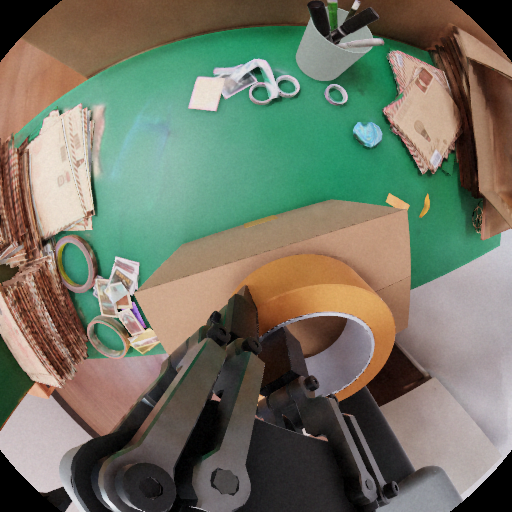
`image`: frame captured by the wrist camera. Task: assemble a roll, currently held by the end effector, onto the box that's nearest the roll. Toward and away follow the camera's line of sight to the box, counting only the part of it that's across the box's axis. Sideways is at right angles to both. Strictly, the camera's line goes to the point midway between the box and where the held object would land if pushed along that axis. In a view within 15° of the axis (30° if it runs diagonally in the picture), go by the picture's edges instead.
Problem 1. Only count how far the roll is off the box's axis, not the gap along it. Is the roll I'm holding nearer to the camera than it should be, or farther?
It's nearer than it should be.
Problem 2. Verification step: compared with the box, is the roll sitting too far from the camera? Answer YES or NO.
NO
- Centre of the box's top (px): [297, 321]
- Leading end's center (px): [299, 324]
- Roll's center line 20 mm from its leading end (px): [305, 342]
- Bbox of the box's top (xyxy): [132, 208, 408, 397]
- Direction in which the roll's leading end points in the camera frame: [-0.02, -0.34, 0.94]
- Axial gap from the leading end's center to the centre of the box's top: 8.4 mm
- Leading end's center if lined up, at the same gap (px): [300, 327]
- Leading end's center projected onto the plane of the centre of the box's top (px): [297, 318]
